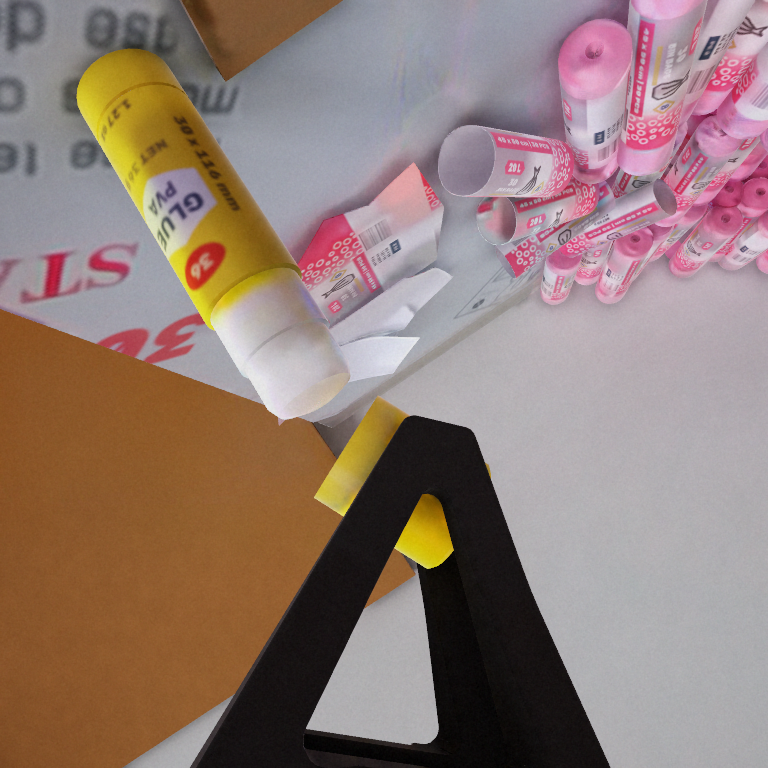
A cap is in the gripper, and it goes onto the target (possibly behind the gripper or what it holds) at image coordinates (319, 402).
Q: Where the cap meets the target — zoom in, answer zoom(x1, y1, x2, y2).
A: zoom(230, 320, 520, 610)
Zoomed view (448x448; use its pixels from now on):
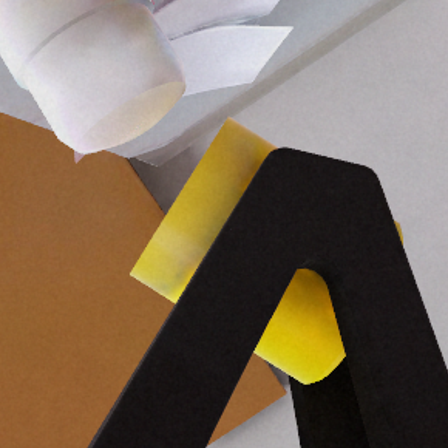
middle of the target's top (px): (138, 126)
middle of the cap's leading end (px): (179, 194)
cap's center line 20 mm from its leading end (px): (301, 270)
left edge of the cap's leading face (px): (129, 274)
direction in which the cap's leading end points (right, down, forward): [-0.85, -0.53, 0.01]
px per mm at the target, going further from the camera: 1.8
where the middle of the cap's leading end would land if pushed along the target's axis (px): (137, 127)
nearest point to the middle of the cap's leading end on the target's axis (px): (180, 194)
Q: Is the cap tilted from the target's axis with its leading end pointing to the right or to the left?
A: left
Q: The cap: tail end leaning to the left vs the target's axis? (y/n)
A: no
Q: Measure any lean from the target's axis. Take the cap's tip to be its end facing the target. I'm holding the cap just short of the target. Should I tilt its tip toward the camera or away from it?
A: Away from the camera.
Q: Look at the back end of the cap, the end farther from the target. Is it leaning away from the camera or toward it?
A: Away
